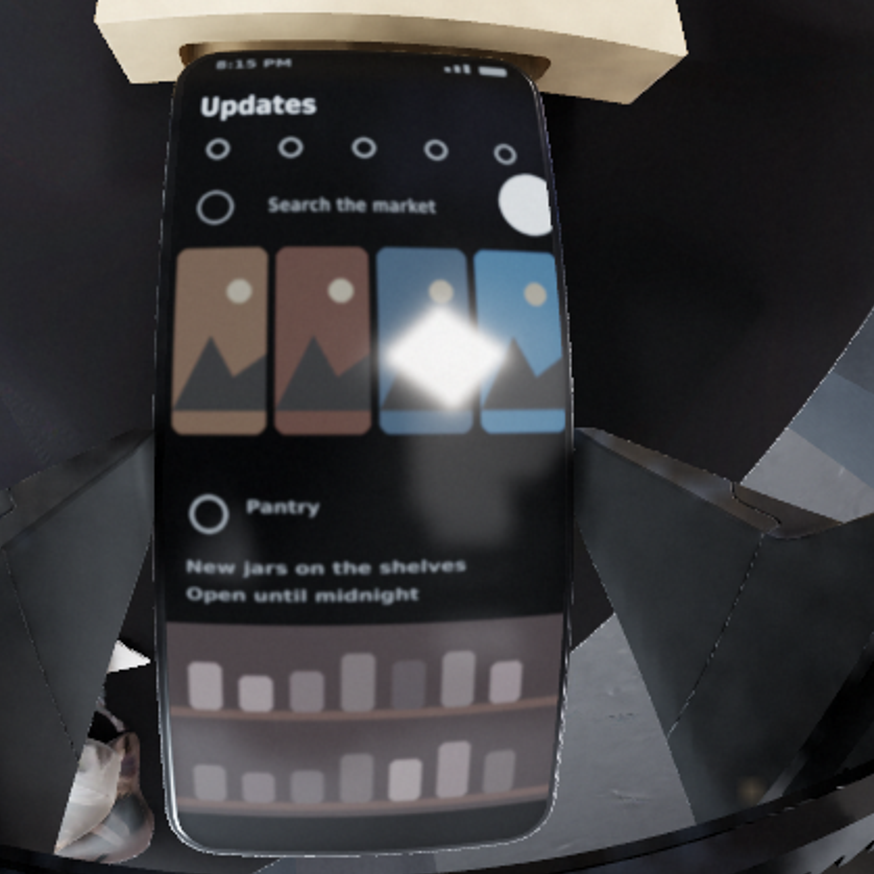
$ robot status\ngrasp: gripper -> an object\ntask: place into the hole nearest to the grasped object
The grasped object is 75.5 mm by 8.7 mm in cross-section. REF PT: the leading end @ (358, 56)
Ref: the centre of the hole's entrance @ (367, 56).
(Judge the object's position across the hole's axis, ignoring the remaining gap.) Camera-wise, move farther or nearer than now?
Farther

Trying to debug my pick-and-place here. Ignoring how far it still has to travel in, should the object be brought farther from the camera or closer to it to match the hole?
Farther

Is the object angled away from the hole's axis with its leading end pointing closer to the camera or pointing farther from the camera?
farther

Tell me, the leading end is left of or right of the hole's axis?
left

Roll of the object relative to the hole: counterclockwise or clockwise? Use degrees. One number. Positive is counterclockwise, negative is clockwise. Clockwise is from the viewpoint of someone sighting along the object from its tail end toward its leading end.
1

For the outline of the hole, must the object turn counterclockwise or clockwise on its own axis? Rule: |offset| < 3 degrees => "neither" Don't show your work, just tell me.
neither

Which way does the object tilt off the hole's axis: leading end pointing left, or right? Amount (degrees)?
left, 1 degree

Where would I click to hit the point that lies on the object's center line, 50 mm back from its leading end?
(365, 281)

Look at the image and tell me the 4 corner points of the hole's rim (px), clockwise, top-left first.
(174, 44), (556, 58), (536, 83), (185, 71)

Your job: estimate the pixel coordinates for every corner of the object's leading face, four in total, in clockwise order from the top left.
(196, 48), (517, 56), (507, 76), (202, 69)

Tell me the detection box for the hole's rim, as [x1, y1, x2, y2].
[174, 44, 556, 83]

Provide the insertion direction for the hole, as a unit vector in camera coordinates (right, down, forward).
[0.00, -1.00, -0.02]

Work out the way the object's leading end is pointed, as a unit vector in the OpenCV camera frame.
[0.00, -0.99, 0.11]

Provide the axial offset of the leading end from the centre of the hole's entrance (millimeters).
1.3 mm

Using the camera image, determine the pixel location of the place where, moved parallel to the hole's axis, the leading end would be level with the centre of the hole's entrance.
(358, 51)

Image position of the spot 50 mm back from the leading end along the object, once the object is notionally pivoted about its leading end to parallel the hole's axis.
(361, 289)
